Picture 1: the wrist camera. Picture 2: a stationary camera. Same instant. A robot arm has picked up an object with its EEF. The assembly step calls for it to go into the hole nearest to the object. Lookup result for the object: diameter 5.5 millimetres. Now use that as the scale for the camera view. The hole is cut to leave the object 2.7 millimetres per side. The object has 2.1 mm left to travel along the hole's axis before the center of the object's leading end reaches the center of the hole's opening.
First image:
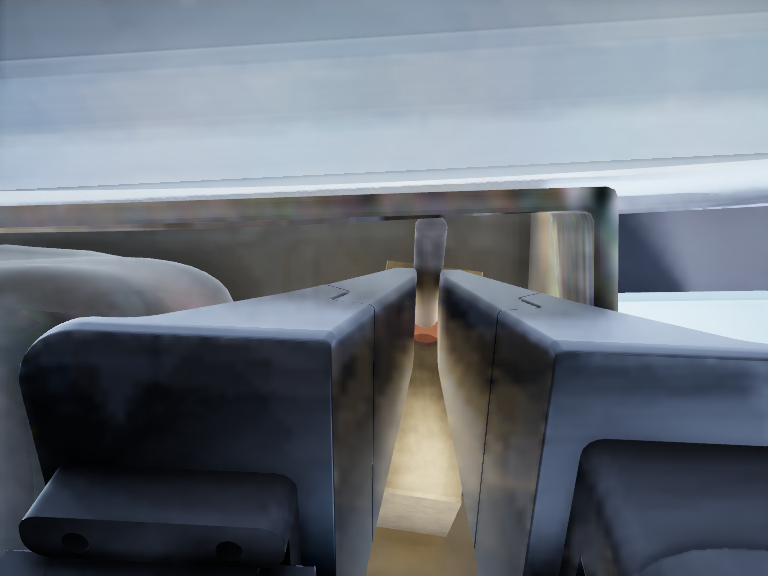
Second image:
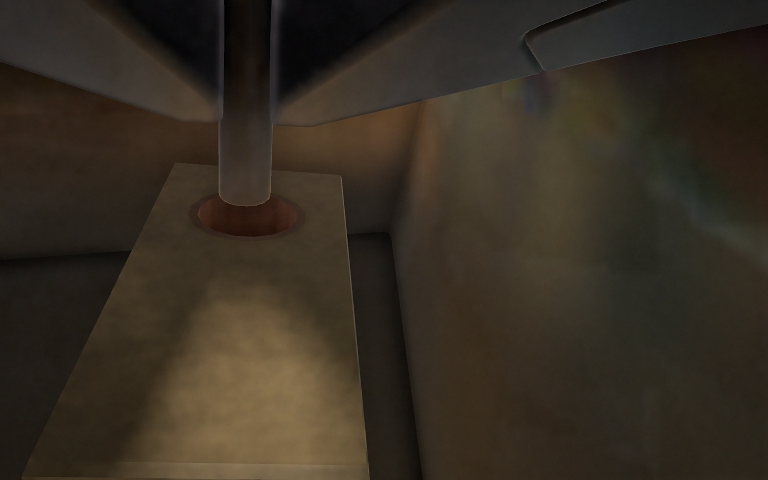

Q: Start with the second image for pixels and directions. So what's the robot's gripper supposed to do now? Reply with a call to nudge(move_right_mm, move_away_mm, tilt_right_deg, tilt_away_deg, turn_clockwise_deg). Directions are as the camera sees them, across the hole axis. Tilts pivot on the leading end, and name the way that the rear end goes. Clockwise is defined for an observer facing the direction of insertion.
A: nudge(0.4, 0.6, 1, -4, 0)
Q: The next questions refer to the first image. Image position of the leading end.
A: [424, 317]
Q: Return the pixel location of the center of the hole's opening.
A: [426, 319]
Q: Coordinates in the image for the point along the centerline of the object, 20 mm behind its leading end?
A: [428, 265]
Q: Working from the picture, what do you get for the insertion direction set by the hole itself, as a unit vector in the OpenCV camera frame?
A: [0.01, 0.47, 0.88]
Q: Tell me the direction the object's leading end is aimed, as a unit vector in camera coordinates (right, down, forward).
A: [0.02, 0.52, 0.85]
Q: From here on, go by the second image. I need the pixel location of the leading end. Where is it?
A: [244, 198]
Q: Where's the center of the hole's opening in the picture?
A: [248, 213]
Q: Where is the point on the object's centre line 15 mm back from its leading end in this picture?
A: [246, 59]
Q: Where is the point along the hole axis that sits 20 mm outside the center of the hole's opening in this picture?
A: [253, 31]
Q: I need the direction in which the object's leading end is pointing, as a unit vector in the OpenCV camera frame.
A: [-0.10, 0.91, 0.41]
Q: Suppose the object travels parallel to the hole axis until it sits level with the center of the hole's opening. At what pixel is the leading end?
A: [244, 215]
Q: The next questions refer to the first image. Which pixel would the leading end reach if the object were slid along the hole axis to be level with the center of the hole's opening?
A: [424, 321]
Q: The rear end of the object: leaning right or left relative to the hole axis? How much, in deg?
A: left, 0.7°
